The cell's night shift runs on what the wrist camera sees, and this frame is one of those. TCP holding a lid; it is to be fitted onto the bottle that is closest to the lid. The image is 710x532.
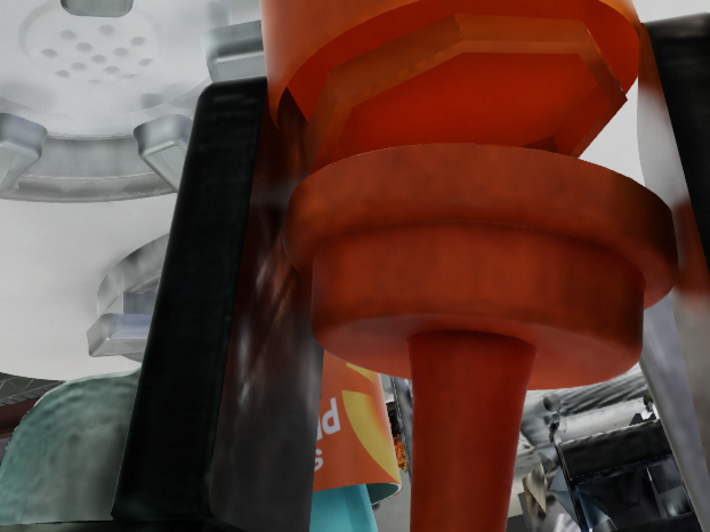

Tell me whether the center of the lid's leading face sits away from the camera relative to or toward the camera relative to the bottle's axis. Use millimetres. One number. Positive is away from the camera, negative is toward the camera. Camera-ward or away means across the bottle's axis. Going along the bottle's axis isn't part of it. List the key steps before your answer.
Leading end at (476, 224), bottle at (467, 139)
Gap along the axis ≈ 5.7 mm
Pushed straight on, it lands at (460, 172)
Its miss has a component of 29.3 px away from the camera
Scale that way ≈ 5.01 px/mm
Offset = 29.3 / 5.01 = 5.8 mm
So: 5.8
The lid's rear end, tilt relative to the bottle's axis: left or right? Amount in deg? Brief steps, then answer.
Leading end at (476, 224)
20 mm back along its center line: (473, 458)
If it were straight, that would be at (543, 451)
The difference has a component of 68.5 px left
At about 12.57 px/mm, that's 68.5 / 12.57 = 5.4 mm
Its rear end leans asin(5.4 / 20) = 16° that way, so its leading end points right
So: Left, 16°
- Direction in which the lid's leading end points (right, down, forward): [0.07, -0.84, 0.53]
